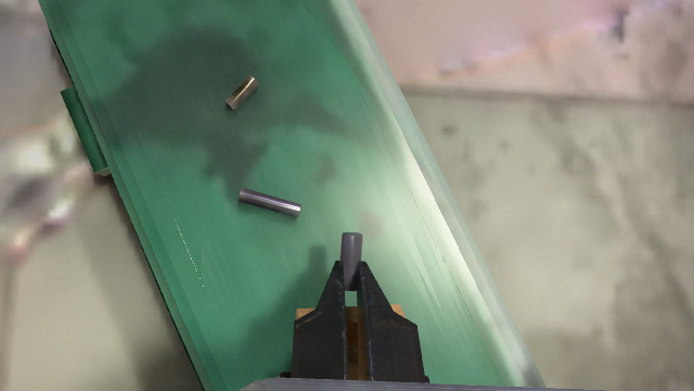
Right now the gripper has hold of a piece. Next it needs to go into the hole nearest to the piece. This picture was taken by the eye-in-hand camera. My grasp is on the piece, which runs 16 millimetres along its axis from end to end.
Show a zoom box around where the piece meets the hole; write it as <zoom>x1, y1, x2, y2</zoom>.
<zoom>240, 190, 440, 390</zoom>
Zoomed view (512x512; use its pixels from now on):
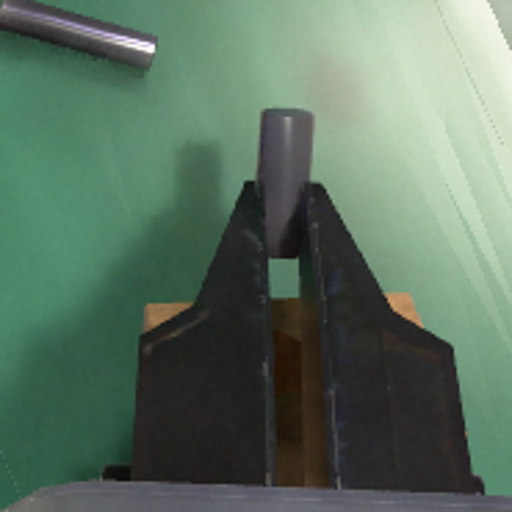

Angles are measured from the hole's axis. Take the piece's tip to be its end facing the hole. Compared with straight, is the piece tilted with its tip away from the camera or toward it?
It's tilted with its tip toward the camera.

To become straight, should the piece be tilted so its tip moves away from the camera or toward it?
It should be tilted so its tip moves away from the camera.

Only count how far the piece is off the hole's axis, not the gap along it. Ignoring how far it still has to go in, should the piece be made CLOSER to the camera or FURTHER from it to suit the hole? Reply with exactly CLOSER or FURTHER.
CLOSER

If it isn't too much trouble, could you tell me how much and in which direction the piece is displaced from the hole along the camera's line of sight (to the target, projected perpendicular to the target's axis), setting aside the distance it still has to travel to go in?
8.2 mm away from the camera

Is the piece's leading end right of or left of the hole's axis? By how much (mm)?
Right, 0.2 mm

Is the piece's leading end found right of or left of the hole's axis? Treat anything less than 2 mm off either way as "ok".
ok

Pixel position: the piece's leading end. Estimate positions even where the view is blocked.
(278, 253)

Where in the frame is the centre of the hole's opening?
(266, 362)

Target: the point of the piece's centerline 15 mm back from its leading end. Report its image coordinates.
(287, 116)

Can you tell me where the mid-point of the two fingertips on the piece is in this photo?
(280, 185)

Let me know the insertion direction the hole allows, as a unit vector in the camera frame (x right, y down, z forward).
[-0.08, 0.89, 0.45]

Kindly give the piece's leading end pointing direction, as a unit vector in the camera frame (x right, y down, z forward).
[-0.06, 0.99, 0.16]

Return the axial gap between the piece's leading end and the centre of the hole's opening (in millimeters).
8.3 mm

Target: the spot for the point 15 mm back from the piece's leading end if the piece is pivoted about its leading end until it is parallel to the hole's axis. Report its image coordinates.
(290, 132)

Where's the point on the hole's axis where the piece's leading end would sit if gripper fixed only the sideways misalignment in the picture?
(272, 297)

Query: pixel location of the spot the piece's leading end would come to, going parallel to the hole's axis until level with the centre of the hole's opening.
(272, 316)
